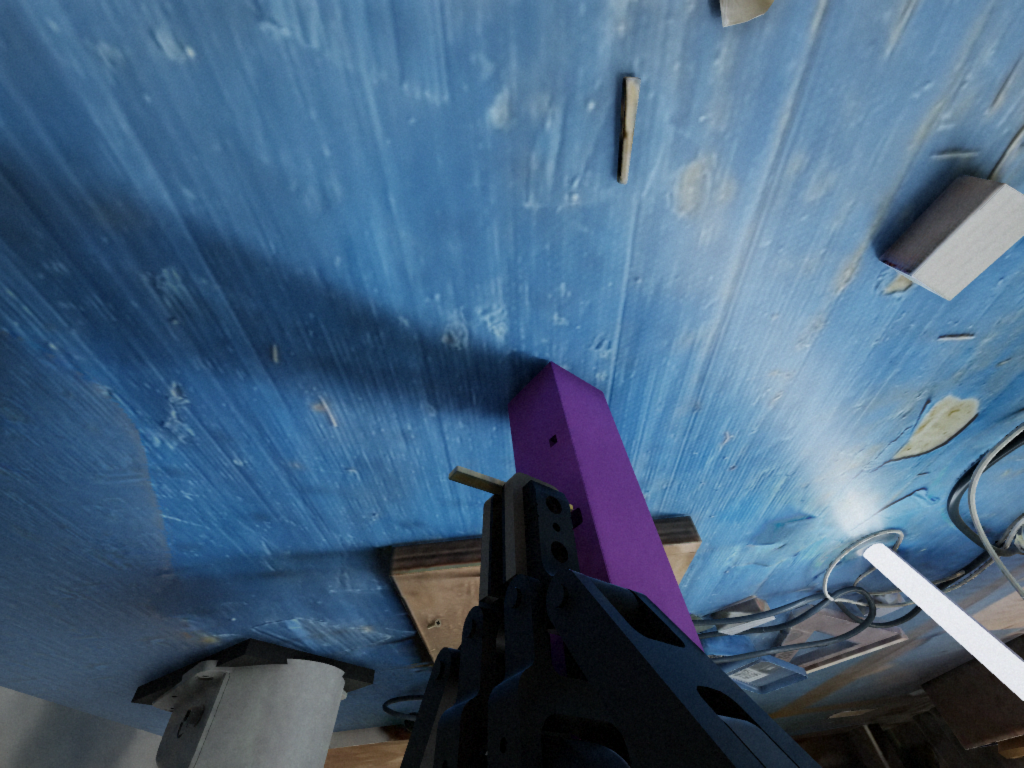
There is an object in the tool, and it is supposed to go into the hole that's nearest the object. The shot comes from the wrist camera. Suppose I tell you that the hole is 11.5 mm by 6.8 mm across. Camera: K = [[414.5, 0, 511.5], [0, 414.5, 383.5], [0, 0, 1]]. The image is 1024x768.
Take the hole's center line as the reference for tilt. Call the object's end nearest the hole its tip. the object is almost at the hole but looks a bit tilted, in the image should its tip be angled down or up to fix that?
its tip should be angled down.
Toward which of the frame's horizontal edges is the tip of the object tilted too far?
Toward the top edge
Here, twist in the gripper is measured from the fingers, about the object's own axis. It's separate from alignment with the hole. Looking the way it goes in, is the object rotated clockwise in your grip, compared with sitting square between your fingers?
Yes
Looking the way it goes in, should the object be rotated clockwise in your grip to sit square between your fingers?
No
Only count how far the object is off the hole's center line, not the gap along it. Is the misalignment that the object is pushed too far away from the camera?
Yes
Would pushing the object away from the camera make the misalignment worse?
Yes
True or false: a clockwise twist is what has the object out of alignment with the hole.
True
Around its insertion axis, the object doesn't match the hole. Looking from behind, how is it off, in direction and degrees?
Clockwise by 9°
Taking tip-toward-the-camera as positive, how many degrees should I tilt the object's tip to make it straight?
-4 degrees
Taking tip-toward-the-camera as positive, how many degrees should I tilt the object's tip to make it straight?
-4 degrees
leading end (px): (569, 511)
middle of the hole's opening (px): (571, 521)
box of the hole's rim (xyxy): [559, 506, 583, 536]
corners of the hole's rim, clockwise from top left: (559, 520), (579, 506), (583, 522), (562, 536)
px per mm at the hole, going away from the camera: 1.8
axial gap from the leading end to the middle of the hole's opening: 0.5 mm
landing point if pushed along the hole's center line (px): (570, 511)
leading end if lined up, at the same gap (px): (570, 521)
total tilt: 4°
